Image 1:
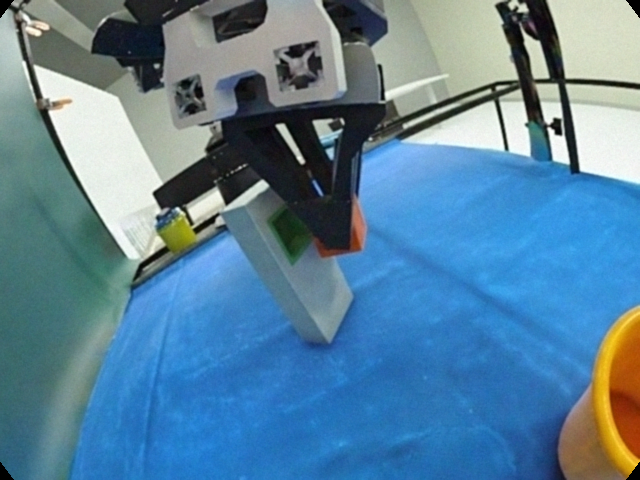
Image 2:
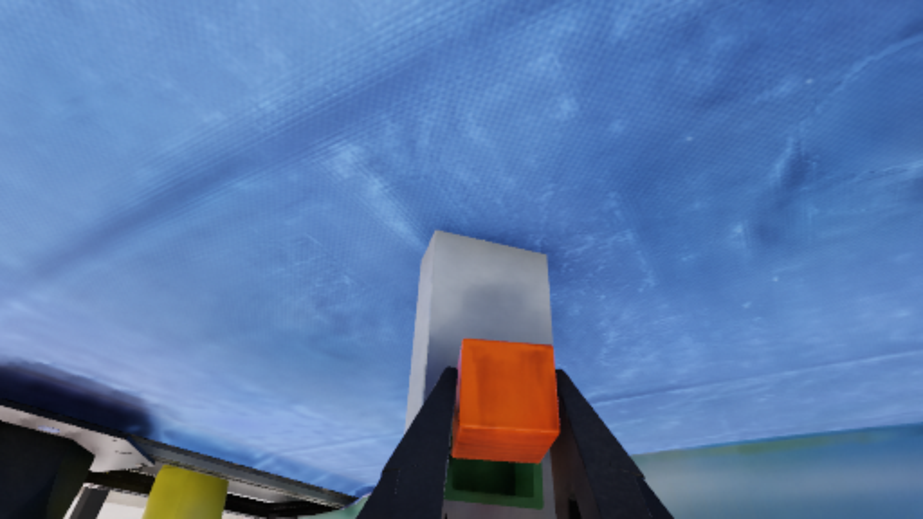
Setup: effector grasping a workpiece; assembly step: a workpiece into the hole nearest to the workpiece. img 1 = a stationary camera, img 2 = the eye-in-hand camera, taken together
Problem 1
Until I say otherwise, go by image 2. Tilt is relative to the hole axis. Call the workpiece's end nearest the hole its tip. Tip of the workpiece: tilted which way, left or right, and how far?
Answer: 13° to the right
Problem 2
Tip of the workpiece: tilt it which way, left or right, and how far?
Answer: 13° to the left
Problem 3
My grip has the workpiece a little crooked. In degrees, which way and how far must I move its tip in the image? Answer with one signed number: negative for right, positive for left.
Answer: 13°
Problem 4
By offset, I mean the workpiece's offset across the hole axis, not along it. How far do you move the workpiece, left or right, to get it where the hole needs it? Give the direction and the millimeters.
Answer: 4.3 mm right
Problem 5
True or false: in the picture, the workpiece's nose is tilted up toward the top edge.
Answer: False
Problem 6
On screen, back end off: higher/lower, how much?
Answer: Higher, 4°
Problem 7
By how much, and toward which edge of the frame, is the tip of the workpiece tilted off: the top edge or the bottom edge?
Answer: 4° toward the bottom edge
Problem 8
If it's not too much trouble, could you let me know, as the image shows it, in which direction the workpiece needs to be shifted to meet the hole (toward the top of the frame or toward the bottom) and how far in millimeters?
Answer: Toward the bottom of the frame, 5.3 mm
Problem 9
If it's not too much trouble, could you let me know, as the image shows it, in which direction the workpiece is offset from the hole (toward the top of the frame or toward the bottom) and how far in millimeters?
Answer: Toward the top of the frame, 5.3 mm
